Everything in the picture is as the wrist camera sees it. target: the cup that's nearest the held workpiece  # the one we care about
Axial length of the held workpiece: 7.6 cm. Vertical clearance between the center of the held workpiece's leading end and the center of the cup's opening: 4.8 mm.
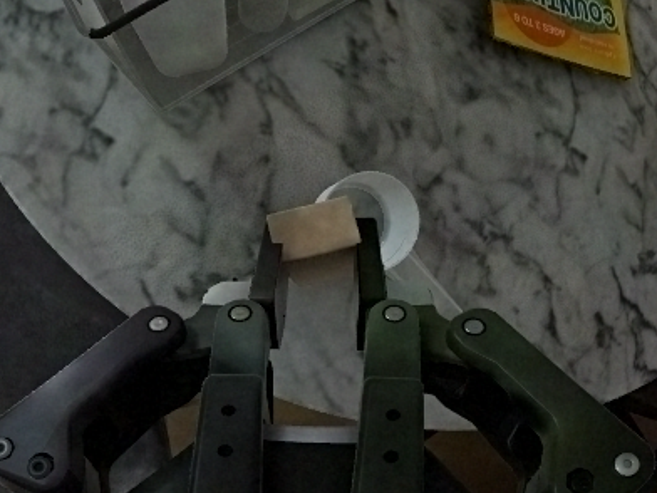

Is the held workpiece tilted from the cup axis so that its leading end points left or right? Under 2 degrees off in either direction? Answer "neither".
right
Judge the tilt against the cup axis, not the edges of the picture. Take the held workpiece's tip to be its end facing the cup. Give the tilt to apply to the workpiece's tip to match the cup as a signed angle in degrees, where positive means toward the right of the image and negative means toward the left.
-10.1°
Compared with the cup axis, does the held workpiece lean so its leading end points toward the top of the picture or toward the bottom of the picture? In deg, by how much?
down, 12.7 degrees
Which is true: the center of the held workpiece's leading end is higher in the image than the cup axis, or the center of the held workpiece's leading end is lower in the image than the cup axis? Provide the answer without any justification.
lower
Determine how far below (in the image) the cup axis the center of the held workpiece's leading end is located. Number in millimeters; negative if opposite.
18.3
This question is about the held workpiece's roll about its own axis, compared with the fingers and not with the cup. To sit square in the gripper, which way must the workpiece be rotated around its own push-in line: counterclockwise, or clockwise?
It must be rotated clockwise, by 14.4 degrees.
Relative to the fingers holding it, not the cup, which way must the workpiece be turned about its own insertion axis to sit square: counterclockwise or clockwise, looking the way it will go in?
Clockwise
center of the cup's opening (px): [371, 222]
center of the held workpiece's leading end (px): [322, 264]
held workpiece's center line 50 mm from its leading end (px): [317, 245]
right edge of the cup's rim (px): [417, 220]
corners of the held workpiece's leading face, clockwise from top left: [290, 254], [345, 241], [354, 274], [298, 288]
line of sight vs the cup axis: 14.3 degrees
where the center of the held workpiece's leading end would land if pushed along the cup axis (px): [320, 263]
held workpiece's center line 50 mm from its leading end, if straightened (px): [344, 276]
